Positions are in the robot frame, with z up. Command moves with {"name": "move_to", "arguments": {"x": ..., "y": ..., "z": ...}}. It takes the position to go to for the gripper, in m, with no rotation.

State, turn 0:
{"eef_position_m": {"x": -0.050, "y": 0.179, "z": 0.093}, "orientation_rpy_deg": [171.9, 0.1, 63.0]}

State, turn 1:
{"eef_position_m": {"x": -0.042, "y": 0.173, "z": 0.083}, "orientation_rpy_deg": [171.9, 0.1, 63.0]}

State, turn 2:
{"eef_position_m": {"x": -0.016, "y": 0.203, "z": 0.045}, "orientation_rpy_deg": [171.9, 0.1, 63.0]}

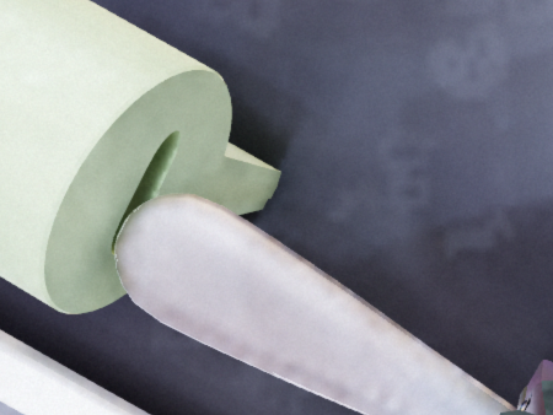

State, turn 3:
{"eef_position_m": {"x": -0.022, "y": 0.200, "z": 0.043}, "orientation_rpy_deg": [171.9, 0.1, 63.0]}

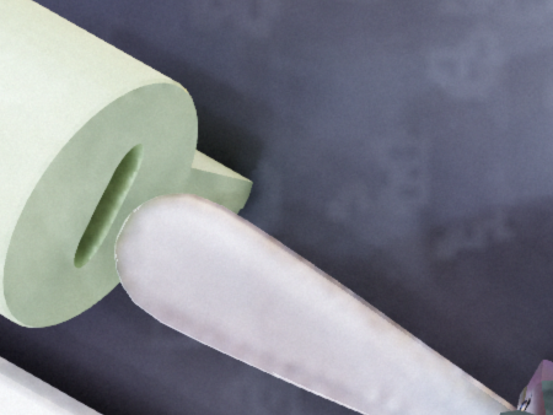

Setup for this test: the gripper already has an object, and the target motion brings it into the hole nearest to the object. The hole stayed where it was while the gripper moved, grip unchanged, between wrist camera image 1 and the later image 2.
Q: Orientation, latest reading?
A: [171.9, 0.1, 63.0]

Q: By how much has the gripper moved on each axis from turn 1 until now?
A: {"x": 0.020, "y": 0.027, "z": -0.040}

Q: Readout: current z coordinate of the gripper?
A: 0.043
